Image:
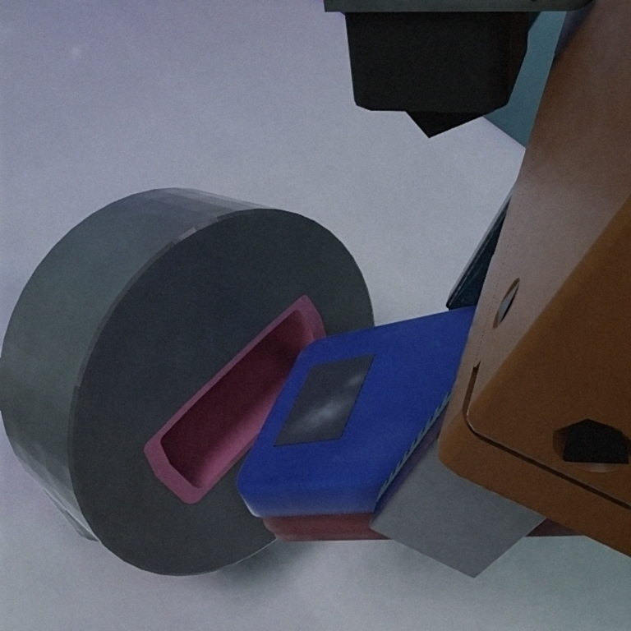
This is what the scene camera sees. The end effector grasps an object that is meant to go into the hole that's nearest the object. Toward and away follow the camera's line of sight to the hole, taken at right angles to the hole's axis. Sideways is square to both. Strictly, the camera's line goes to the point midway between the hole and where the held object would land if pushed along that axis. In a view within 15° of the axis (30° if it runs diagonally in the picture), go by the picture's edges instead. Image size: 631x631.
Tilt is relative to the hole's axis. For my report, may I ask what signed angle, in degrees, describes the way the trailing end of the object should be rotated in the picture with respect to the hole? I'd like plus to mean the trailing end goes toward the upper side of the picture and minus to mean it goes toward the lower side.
-27°

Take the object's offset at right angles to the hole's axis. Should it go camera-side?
Yes.

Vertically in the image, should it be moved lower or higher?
Higher

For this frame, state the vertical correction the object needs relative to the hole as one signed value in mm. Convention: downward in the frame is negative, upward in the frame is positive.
+4.4 mm

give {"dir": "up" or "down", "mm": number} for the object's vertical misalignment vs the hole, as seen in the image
{"dir": "down", "mm": 4.4}
